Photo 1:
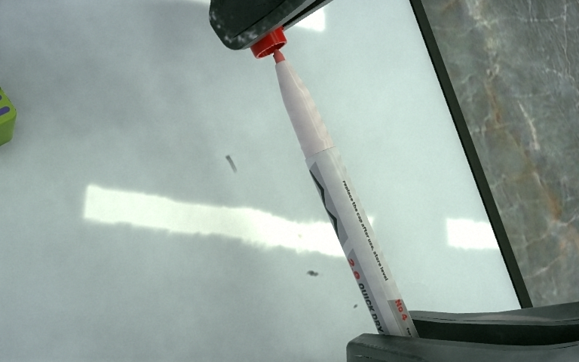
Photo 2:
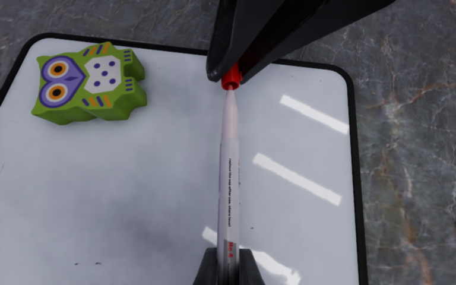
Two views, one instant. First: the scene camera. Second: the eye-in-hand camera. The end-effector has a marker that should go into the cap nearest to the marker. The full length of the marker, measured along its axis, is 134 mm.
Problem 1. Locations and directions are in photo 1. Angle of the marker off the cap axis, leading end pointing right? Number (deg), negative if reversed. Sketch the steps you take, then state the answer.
Leading end at (275, 49)
50 mm back along its center line: (344, 208)
If it were straight, that would be at (354, 203)
The difference has a component of 11.3 px left
At about 3.5 px/mm, that's 11.3 / 3.5 = 3.2 mm
Its rear end leans asin(3.2 / 50) = 4° that way, so its leading end points right
=> 4
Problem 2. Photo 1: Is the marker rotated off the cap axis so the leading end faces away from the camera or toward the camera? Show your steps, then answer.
If it were straight, the marker would be seen about 78° from end-on
It's seen about 76° from end-on
Its rear end leans 78 - 76 = 2° toward the camera, so its leading end points away from the camera
=> Away
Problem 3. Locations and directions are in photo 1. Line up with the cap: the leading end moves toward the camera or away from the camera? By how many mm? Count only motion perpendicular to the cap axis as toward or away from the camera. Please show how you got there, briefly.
Photo 1: leading end at (275, 49), cap at (271, 50)
Photo 2: leading end at (230, 85), cap at (230, 85)
Let g be the gap along the axis, d the offset away from photo 1's camera, and s the offset to the right in photo 1
s ≈ 1.1 mm
In photo 1 it looks 0.5 mm out along the axis: 0.98 g + 0.2 d = 0.5
In photo 2 it looks 0.0 mm across the axis (right is positive): 0.48 d + 0.87 s = 0.0
Solving: g = 0.9 mm, d = -2.0 mm
=> Away, 2.0 mm
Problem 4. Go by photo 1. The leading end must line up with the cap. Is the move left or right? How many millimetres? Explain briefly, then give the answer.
Leading end at (275, 49), cap at (271, 50)
Gap along the axis ≈ 0.9 mm
Pushed straight in, it lands at (274, 47)
Its miss has a component of 3.8 px right
Scale that way ≈ 3.44 px/mm
Offset = 3.8 / 3.44 = 1.1 mm
=> Left, 1.1 mm
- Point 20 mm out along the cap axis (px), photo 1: (302, 110)
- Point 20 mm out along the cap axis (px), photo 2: (233, 118)
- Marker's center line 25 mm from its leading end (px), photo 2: (229, 126)
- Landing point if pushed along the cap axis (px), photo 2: (230, 83)
